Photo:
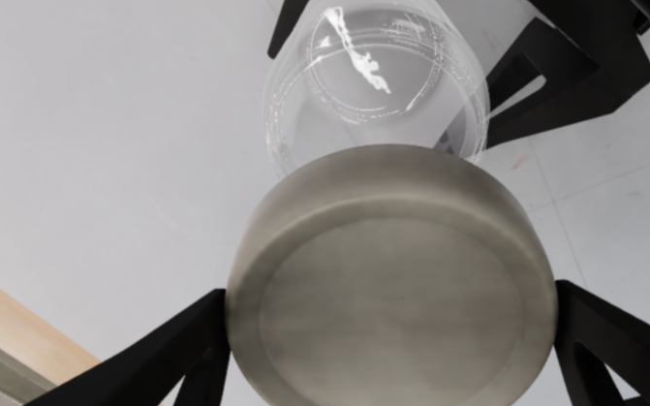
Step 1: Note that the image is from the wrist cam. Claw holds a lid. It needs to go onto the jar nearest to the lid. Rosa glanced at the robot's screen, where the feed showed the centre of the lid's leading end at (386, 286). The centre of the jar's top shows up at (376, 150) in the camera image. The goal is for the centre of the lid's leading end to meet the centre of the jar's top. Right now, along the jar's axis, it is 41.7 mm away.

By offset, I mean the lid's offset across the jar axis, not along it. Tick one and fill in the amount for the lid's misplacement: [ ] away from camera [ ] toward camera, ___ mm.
Away from camera, 20 mm
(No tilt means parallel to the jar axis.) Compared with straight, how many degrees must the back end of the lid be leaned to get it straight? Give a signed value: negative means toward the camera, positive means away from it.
+9°
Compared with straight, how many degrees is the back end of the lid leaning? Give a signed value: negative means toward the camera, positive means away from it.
-9°
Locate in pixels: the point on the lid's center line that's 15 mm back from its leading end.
(388, 325)
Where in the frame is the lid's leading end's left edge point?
(237, 292)
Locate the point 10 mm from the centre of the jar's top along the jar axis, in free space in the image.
(376, 165)
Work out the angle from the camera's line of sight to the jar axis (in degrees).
29°
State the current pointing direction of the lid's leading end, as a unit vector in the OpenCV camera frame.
[0.02, -0.42, 0.91]
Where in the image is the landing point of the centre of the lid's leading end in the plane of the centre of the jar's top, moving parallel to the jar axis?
(381, 200)
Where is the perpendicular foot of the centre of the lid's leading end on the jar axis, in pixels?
(379, 229)
